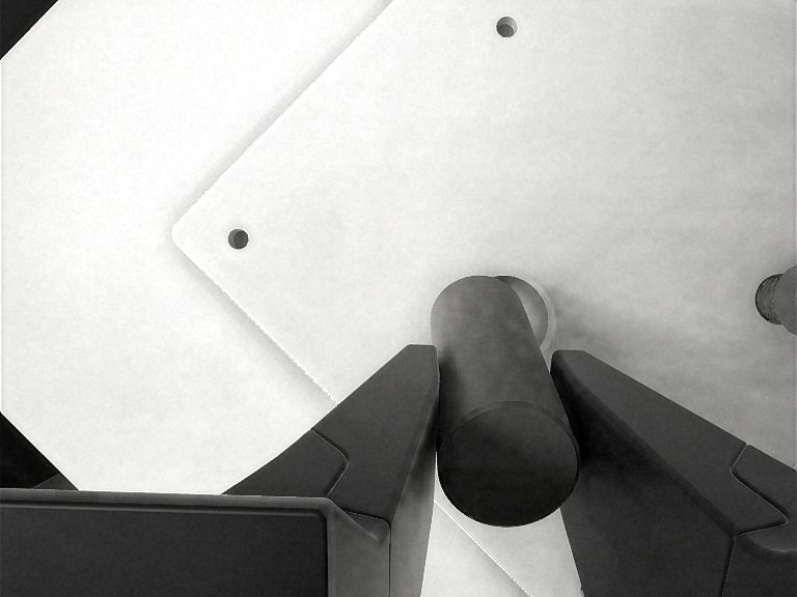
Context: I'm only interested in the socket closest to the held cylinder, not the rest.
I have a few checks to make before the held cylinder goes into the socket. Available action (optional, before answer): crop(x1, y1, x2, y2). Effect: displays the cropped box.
crop(240, 90, 660, 510)
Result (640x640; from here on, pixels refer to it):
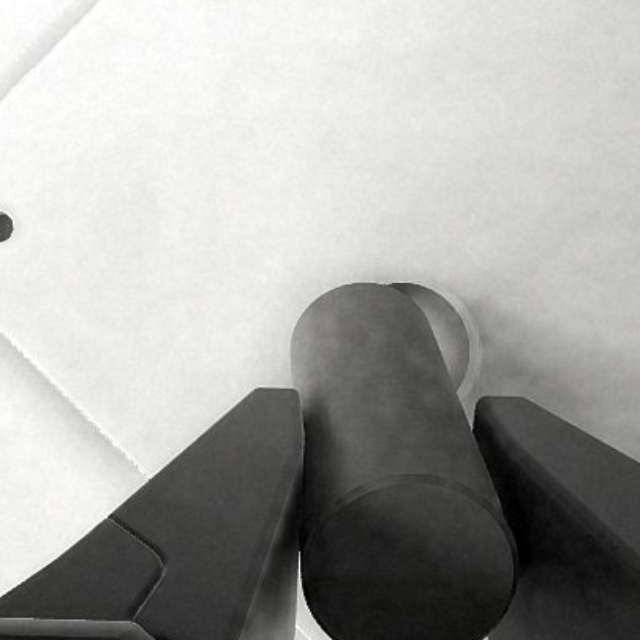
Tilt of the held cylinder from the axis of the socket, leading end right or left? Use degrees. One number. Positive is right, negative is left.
0
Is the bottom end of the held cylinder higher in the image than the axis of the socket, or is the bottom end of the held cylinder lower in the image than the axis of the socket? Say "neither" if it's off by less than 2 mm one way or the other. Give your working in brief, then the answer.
Leading end at x=361, y=350, socket at x=407, y=354
Gap along the axis ≈ 8.7 mm
Pushed straight in, it lands at x=356, y=347
Its miss has a component of 7.1 px up in the image
Scale that way ≈ 8.42 px/mm
Offset = 7.1 / 8.42 = 0.8 mm
=> neither
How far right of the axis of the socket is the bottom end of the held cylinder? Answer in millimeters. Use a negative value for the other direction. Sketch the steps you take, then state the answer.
Leading end at x=361, y=350, socket at x=407, y=354
Gap along the axis ≈ 8.7 mm
Pushed straight in, it lands at x=356, y=347
Its miss has a component of 51.0 px left
Scale that way ≈ 8.44 px/mm
Offset = 51.0 / 8.44 = 6.0 mm
=> -6.0
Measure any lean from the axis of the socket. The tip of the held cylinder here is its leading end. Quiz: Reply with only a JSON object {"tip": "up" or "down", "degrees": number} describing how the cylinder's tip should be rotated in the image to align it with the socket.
{"tip": "down", "degrees": 17}
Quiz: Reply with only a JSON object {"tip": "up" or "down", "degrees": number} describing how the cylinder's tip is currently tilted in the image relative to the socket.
{"tip": "up", "degrees": 17}
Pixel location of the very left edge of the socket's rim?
x=334, y=354
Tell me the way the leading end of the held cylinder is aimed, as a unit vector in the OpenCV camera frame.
[0.02, -0.31, 0.95]
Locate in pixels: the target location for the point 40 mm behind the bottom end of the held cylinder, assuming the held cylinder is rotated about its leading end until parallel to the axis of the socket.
x=401, y=372
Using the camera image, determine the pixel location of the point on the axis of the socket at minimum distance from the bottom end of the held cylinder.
x=416, y=357
